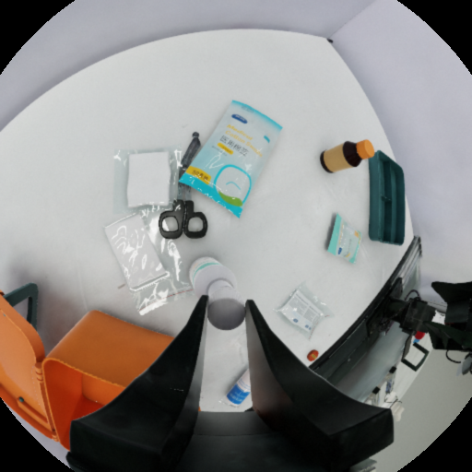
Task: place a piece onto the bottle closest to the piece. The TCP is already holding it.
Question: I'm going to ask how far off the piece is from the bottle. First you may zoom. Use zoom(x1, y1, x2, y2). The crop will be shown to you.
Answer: zoom(160, 240, 260, 340)
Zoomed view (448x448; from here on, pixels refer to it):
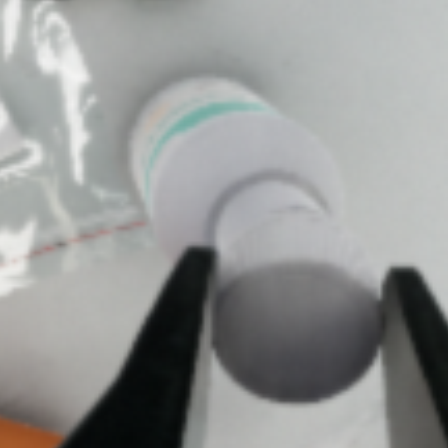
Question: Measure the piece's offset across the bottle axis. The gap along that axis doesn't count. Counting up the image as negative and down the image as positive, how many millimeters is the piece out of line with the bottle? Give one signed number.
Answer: -1.6 mm
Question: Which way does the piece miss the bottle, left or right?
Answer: left
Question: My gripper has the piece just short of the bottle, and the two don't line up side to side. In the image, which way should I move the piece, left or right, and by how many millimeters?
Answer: Right, 3.8 mm
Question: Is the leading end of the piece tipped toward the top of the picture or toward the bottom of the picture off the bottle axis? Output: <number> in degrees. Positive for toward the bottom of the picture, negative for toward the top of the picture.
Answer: -1
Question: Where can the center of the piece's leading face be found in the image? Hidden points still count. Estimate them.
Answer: (294, 284)
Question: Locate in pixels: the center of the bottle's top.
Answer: (292, 262)
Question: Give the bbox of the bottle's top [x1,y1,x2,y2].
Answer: [234, 206, 349, 315]
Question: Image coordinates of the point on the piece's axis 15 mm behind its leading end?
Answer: (296, 321)
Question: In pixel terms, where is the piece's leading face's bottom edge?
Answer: (295, 352)
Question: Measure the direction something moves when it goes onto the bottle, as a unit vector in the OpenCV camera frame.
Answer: [-0.32, -0.05, 0.95]
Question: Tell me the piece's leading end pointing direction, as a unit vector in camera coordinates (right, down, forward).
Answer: [-0.07, -0.07, 1.00]
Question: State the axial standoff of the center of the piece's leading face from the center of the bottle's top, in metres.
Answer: 0.0149
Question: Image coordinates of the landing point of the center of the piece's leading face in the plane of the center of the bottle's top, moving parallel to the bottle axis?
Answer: (273, 256)
